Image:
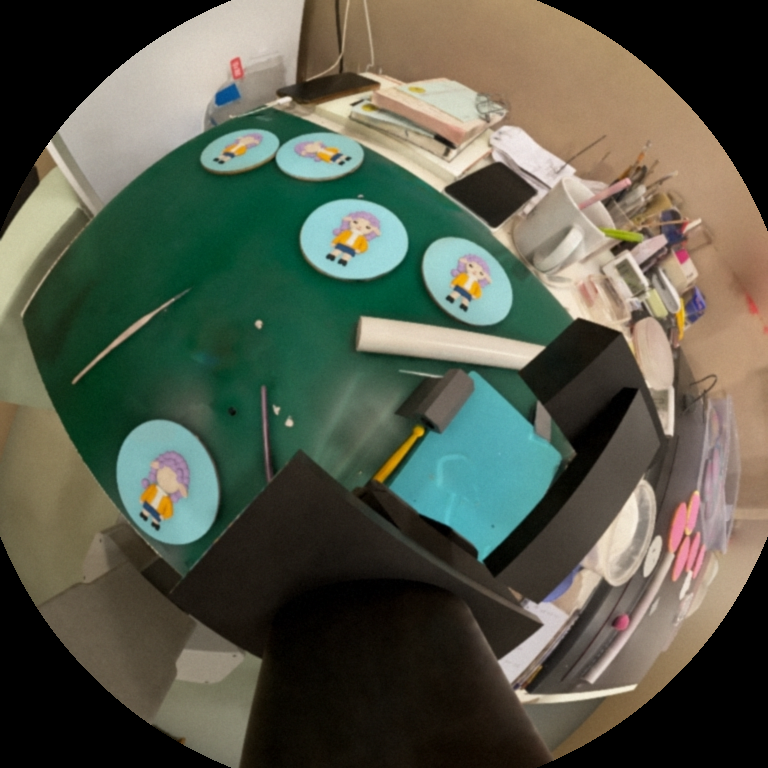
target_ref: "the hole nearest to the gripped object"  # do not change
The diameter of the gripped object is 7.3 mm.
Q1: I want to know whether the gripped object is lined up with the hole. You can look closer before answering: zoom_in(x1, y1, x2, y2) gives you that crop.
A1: zoom_in(360, 390, 460, 490)
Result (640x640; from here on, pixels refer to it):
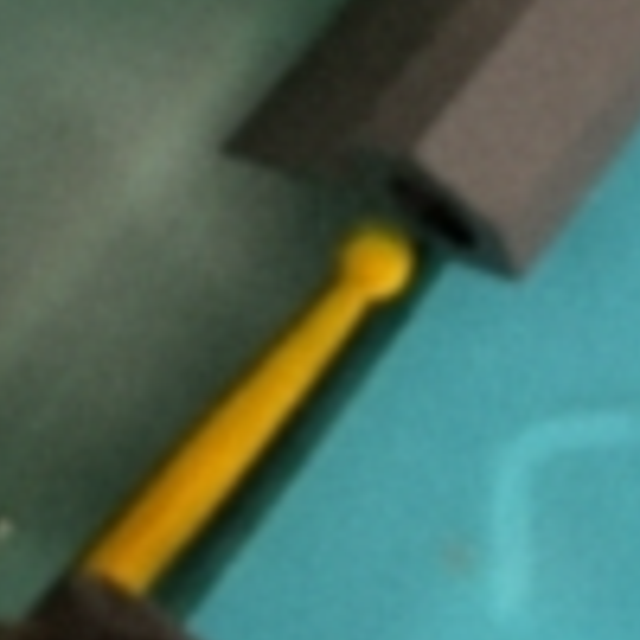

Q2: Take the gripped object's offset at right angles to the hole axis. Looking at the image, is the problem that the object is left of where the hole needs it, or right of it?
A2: It's left of it.

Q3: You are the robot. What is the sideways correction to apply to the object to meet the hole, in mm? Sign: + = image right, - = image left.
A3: +2 mm

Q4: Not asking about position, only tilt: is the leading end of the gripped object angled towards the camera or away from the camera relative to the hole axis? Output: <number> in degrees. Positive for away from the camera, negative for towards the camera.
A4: -1

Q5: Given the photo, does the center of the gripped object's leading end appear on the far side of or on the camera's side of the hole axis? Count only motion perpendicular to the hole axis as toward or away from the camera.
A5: Camera's side

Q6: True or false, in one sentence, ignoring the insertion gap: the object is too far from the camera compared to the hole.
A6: False, it is not too far from the camera.

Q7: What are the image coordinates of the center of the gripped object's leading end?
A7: (396, 229)

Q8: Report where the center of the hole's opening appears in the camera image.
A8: (432, 212)

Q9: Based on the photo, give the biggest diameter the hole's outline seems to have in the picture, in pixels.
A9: 112 px

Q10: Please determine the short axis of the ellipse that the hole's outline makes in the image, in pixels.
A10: 32 px

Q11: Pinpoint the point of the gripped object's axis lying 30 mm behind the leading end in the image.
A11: (192, 475)

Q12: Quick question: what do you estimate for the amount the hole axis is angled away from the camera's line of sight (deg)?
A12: 74°

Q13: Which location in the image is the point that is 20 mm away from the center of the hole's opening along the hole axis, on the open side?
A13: (303, 369)

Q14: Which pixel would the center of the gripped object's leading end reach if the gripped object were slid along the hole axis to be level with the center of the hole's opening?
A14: (427, 191)

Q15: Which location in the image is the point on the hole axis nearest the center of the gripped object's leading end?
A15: (402, 250)
